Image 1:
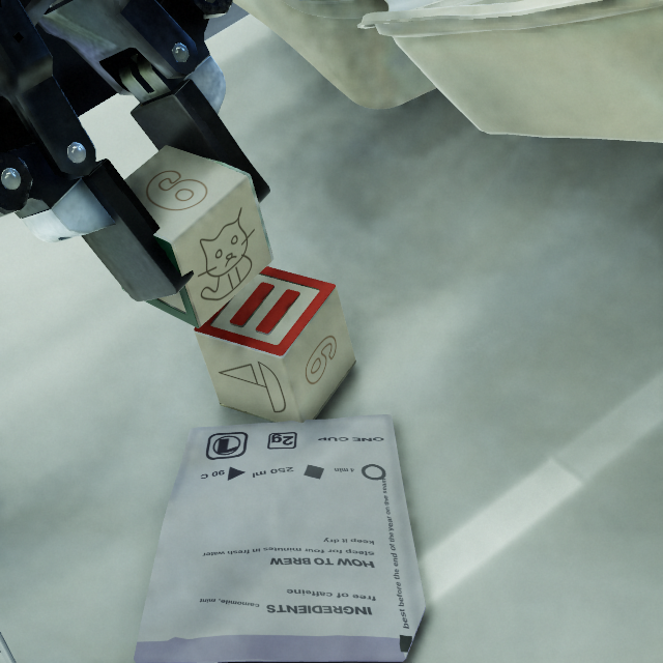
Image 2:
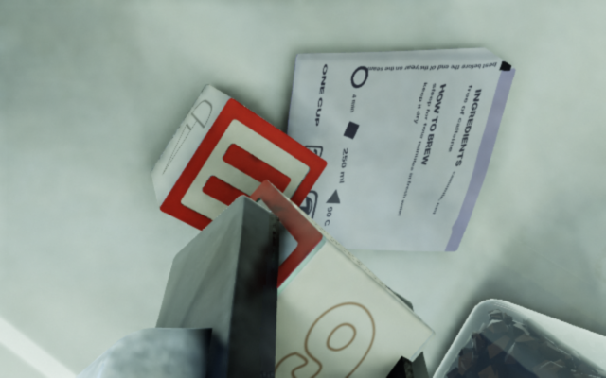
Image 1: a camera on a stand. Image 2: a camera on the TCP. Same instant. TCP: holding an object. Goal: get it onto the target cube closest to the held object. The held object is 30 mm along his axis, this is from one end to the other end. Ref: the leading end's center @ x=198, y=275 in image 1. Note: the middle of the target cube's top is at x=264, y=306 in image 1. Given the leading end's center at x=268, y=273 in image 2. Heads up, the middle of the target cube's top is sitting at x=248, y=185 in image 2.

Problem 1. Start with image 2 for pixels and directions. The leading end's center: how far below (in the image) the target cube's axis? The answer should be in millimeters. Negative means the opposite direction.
14.6
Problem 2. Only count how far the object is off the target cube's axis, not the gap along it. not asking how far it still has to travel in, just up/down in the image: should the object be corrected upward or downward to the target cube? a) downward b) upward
b
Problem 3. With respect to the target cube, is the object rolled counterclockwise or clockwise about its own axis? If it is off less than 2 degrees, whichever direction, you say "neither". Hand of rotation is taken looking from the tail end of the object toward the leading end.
Clockwise
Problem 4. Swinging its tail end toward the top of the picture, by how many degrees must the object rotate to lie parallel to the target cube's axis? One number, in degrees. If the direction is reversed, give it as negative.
-1
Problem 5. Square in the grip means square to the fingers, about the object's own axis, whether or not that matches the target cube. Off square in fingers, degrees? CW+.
+7°
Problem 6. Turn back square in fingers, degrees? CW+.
-7°
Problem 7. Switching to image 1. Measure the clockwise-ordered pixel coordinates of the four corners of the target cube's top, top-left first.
x=248, y=259, x=337, y=283, x=282, y=356, x=191, y=329
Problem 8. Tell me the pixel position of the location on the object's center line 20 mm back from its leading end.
x=179, y=219
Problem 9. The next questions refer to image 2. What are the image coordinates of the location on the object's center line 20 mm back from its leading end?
x=300, y=325
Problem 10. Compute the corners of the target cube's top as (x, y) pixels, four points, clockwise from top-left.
x=230, y=96, x=330, y=162, x=263, y=262, x=157, y=210
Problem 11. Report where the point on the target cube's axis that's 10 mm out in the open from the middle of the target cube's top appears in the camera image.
x=259, y=199
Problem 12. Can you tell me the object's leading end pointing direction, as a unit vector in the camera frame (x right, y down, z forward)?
[-0.35, -0.29, 0.89]
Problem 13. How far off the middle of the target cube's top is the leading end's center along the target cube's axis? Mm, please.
15.9 mm
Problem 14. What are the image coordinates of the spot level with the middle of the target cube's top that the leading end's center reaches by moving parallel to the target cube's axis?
x=249, y=242
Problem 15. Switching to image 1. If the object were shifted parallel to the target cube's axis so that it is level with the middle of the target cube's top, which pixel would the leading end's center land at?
x=212, y=317
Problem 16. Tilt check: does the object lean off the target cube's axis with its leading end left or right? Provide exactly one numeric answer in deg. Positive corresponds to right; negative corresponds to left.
-1
